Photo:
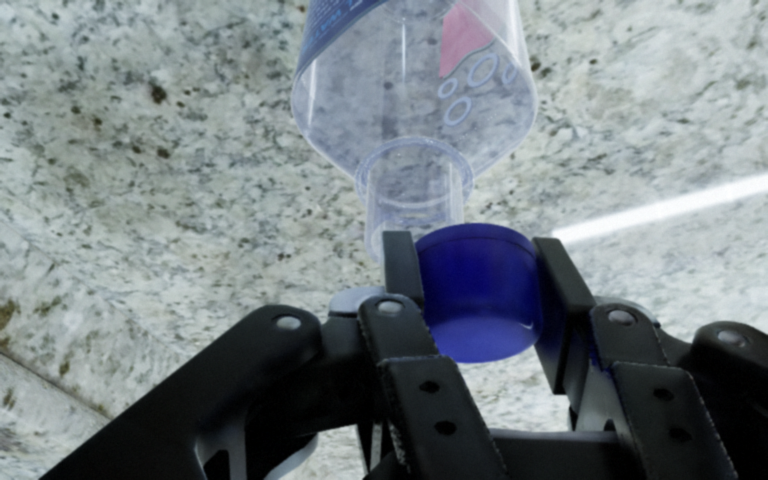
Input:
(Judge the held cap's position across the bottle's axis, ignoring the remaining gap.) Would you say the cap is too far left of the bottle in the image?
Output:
No
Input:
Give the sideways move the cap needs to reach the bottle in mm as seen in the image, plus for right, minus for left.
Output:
-13 mm
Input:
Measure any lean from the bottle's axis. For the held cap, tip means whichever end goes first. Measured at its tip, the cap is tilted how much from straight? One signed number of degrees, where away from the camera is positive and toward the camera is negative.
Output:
-8°
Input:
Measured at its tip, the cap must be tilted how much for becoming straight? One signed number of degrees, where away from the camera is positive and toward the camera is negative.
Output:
+8°
